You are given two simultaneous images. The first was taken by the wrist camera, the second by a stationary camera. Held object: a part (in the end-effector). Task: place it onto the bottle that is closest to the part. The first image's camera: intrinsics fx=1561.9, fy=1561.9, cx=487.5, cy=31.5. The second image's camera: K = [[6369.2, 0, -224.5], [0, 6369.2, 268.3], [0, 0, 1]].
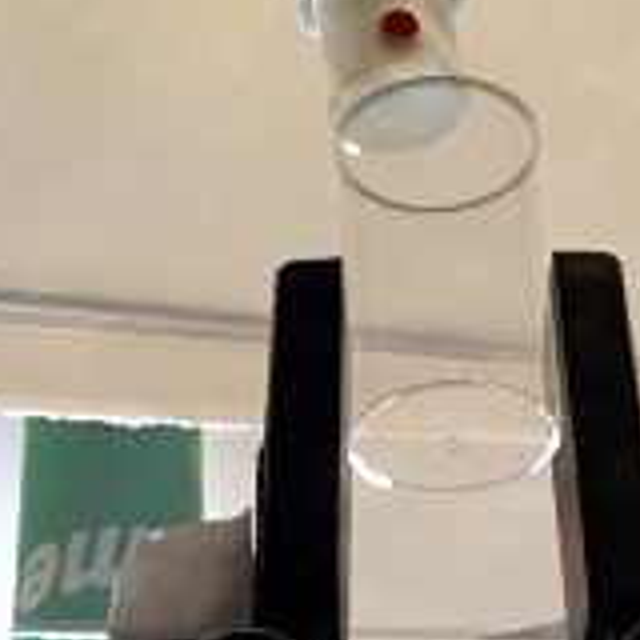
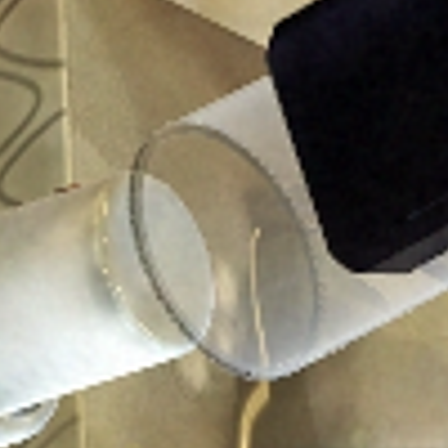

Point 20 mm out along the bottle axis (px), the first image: (416,274)

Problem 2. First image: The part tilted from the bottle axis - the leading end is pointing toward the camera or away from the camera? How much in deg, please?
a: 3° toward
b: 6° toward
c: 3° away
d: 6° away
d

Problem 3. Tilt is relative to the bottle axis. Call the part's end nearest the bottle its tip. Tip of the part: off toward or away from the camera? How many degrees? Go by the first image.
Away, 6°
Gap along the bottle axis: 4 mm

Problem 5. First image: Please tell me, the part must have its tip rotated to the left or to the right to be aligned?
To the left.

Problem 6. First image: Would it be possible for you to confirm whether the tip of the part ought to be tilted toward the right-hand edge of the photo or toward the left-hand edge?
It ought to be tilted toward the left-hand edge.
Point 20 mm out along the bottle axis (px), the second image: (353,190)
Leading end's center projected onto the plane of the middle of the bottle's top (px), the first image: (433,118)
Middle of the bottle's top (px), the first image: (398,119)
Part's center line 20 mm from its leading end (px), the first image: (445,295)
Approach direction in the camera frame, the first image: [-0.13, -0.77, 0.63]
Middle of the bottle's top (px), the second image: (160,259)

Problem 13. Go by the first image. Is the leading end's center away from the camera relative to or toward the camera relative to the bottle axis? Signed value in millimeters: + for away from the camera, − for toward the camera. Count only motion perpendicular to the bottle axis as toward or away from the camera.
1
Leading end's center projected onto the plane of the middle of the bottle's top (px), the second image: (187,264)
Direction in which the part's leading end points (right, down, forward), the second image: [-0.68, 0.37, 0.63]
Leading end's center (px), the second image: (224,251)
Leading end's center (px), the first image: (436,146)
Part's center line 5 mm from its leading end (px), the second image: (268,228)
